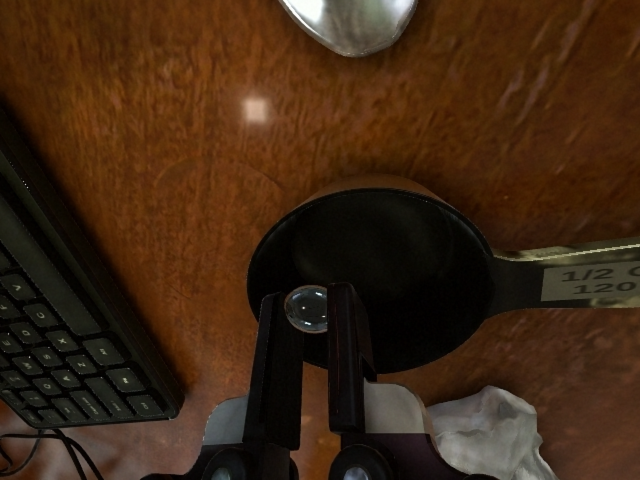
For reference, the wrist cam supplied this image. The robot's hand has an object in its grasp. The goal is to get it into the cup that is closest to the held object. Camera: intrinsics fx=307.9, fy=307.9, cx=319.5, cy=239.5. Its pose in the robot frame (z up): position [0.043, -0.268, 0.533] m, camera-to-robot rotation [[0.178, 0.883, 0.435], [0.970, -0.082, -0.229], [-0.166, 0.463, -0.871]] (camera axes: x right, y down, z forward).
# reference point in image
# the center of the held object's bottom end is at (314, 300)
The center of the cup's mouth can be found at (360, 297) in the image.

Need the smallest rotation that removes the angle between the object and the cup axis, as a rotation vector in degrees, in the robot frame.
[2, -11, 0]
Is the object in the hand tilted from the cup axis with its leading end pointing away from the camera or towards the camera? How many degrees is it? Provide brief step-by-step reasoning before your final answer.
If it were straight, the object would be seen about 40° from end-on
It's seen about 50° from end-on
Its rear end leans 50 - 40 = 10° away from the camera, so its leading end points towards the camera
Final answer: 10 degrees towards
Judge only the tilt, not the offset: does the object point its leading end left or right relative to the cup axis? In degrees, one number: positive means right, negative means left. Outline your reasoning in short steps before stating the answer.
Leading end at (314, 300)
10 mm back along its center line: (310, 327)
If it were straight, that would be at (308, 322)
The difference has a component of 3.2 px right
At about 3.51 px/mm, that's 3.2 / 3.51 = 0.9 mm
Its rear end leans asin(0.9 / 10) = 5° that way, so its leading end points left
Final answer: -5
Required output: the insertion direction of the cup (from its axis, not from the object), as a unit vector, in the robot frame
[0.00, 0.00, -1.00]
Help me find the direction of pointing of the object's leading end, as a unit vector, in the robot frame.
[-0.19, -0.04, -0.98]
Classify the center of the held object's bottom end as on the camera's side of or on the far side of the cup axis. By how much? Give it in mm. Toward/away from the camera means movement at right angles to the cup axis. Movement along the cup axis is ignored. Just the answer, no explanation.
3.9 mm to the camera's side
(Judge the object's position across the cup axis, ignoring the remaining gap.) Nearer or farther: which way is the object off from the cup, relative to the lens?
Nearer
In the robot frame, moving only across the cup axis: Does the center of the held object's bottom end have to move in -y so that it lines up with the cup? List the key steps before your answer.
Move right ≈ 14.6 mm, along [0.29, 0.96, 0.00]
Move away from the camera ≈ 3.9 mm, along [0.96, -0.29, 0.00]
y: 14.6 × 0.96 + 3.9 × -0.29 = 12.9 mm
Final answer: No
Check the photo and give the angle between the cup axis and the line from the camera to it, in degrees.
38
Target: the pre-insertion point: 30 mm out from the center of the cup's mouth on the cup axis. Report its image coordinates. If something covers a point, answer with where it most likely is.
(354, 369)
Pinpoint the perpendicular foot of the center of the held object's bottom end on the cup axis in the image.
(358, 319)
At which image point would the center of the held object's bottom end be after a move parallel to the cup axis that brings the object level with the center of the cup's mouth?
(320, 279)
